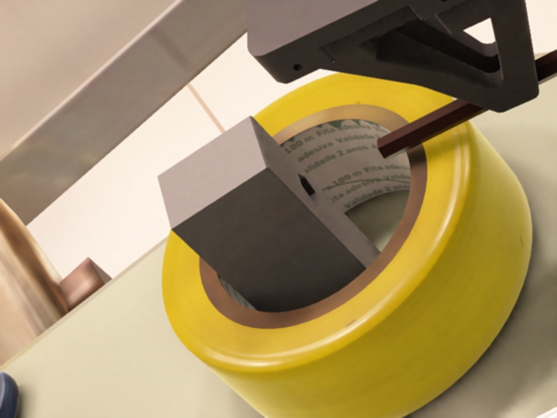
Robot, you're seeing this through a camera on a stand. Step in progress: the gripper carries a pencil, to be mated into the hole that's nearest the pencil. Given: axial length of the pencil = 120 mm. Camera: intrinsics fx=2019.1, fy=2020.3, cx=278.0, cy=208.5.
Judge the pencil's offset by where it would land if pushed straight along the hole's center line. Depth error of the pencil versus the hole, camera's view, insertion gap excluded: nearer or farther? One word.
farther
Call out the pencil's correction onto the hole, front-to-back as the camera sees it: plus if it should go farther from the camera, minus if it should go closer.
-2.8 mm
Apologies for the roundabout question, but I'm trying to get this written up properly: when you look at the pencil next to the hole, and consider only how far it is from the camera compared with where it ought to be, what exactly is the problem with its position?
It's too far from the camera
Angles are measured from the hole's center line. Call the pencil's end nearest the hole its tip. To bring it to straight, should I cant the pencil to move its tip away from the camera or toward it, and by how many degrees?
Tip toward the camera, 13°
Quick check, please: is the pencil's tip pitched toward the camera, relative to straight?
No
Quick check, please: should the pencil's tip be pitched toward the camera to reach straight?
Yes
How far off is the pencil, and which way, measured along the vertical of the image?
2.1 mm toward the bottom
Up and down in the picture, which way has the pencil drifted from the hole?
Down
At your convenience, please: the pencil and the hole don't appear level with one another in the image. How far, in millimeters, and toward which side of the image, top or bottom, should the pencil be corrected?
Toward the top, 2.1 mm
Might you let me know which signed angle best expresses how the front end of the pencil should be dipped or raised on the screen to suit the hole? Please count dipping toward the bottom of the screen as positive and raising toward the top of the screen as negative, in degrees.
+6°
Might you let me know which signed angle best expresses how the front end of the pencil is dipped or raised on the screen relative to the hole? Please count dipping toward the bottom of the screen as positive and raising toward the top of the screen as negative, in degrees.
-6°
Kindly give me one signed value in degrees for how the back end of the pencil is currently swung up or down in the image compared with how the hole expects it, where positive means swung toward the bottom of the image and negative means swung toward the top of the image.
+6°
